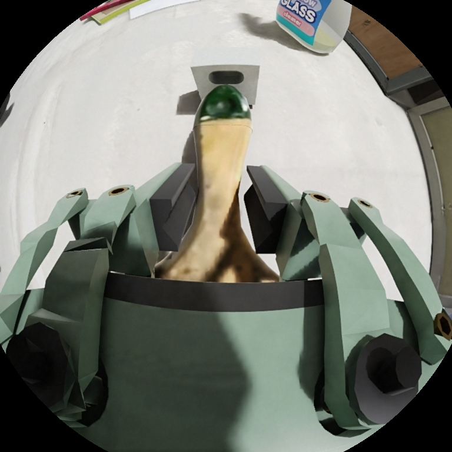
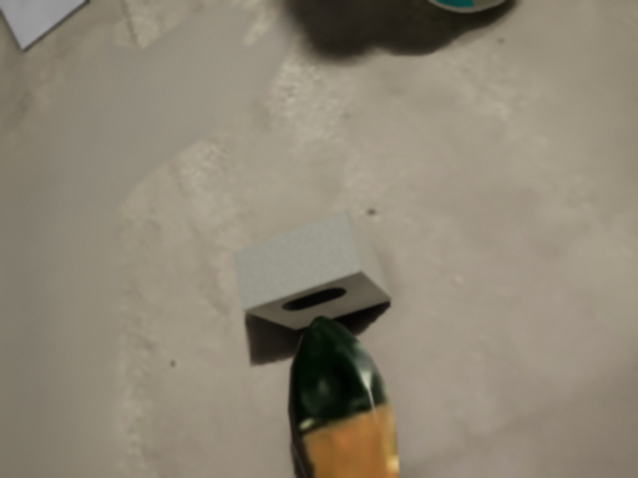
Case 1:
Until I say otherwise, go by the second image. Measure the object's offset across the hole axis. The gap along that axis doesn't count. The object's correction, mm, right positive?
-0.7 mm

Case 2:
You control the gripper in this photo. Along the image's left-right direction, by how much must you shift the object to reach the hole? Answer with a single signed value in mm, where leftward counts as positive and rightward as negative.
+0.7 mm

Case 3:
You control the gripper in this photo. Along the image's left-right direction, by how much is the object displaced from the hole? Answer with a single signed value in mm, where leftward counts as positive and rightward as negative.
-0.7 mm

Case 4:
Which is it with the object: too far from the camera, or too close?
Too far from the camera, 2.6 mm.

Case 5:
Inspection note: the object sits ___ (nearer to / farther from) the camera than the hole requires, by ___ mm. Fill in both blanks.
Farther from, 2.6 mm
